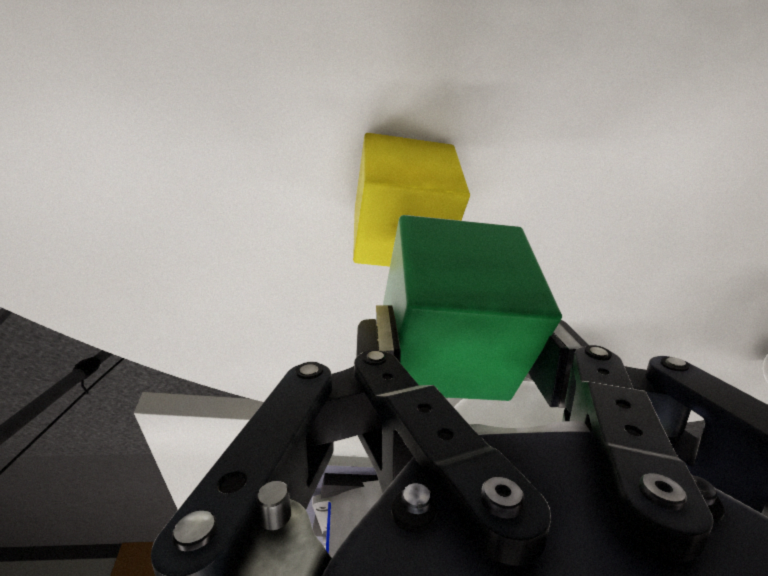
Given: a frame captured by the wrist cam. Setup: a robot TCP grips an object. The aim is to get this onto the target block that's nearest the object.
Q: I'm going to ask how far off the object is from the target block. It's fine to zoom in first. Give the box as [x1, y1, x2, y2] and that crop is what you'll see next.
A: [280, 80, 590, 390]
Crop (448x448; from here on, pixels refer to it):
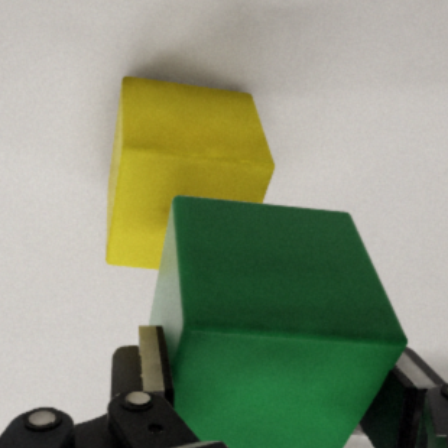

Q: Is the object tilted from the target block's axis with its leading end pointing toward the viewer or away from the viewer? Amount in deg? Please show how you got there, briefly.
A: If it were straight, the object would be seen about 43° from end-on
It's seen about 42° from end-on
Its rear end leans 43 - 42 = 1° toward the viewer, so its leading end points away from the viewer
Answer: 1 degree away

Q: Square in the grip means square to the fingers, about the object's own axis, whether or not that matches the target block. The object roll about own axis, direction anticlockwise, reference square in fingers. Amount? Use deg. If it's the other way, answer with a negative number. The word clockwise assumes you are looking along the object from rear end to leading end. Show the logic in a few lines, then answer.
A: Across its leading end, its midline runs from (159, 262) to (322, 277)
Square in the fingers, that would run from (158, 270) to (324, 270)
So it's rolled about 7° clockwise
Answer: -7

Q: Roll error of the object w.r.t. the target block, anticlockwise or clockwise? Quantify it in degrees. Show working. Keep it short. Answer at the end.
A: Across its leading end, its midline runs from (159, 262) to (322, 277)
Matched to the target block, that would run from (159, 261) to (321, 278)
So it's rolled about 1° anticlockwise
Answer: 1 degree anticlockwise

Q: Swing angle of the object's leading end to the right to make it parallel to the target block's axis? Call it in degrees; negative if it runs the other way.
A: 0

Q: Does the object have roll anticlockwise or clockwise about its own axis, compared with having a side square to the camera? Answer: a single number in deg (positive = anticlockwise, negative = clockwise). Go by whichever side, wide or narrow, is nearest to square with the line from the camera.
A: -22

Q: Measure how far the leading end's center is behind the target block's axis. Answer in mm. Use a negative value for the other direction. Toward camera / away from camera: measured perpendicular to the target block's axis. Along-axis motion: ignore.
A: -0.7
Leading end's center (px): (242, 270)
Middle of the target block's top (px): (185, 219)
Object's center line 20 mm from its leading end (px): (251, 317)
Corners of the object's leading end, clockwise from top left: (172, 191), (351, 209), (297, 333), (148, 322)
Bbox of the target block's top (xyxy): [104, 145, 277, 279]
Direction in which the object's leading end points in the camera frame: [-0.03, -0.69, 0.73]
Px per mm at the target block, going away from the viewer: 2.4
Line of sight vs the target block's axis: 37 degrees
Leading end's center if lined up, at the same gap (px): (192, 280)
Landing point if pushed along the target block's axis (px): (229, 209)
